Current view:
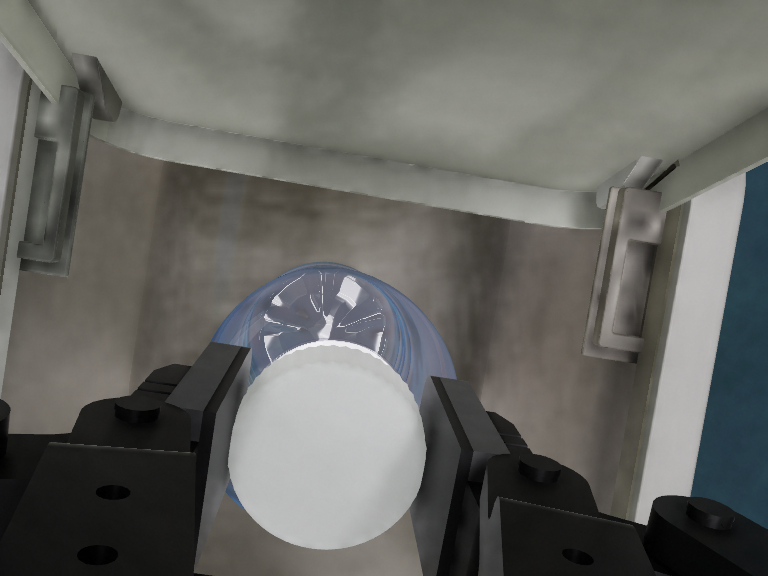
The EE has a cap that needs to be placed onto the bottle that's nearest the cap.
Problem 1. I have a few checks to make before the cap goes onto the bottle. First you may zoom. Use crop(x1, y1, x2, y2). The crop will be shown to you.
crop(160, 240, 470, 550)
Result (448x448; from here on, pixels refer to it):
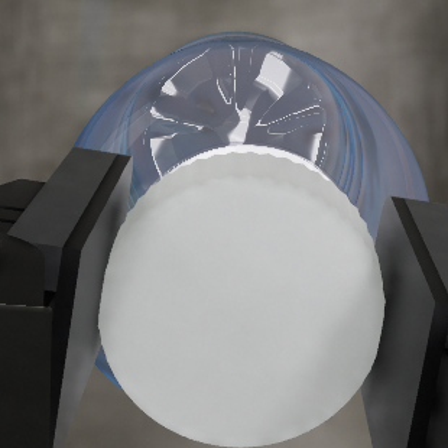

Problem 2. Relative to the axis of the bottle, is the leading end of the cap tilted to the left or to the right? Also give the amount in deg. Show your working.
Leading end at (244, 282)
10 mm back along its center line: (242, 315)
If it were straight, that would be at (246, 304)
The difference has a component of 3.6 px to the left
At about 9.3 px/mm, that's 3.6 / 9.3 = 0.4 mm
Its rear end leans asin(0.4 / 10) = 2° that way, so its leading end points to the right
Answer: 2° right

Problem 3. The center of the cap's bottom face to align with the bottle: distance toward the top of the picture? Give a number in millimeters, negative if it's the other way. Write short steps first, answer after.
Leading end at (244, 282), bottle at (244, 265)
Gap along the axis ≈ 8.2 mm
Pushed straight on, it lands at (243, 266)
Its miss has a component of 0.5 px toward the bottom of the picture
Scale that way ≈ 8.0 px/mm
Offset = 0.5 / 8.0 = 0.1 mm
Answer: 0.1

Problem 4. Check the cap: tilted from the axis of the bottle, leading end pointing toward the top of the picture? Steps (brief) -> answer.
Leading end at (244, 282)
10 mm back along its center line: (242, 315)
If it were straight, that would be at (246, 304)
The difference has a component of 11.5 px toward the bottom of the picture
At about 9.16 px/mm, that's 11.5 / 9.16 = 1.3 mm
Its rear end leans asin(1.3 / 10) = 7° that way, so its leading end points toward the top of the picture
Answer: Yes

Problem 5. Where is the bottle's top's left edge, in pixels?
(118, 268)

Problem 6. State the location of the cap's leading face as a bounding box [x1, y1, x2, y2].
[107, 150, 379, 408]

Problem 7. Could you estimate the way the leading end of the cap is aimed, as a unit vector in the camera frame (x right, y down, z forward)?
[-0.05, -0.18, 0.98]
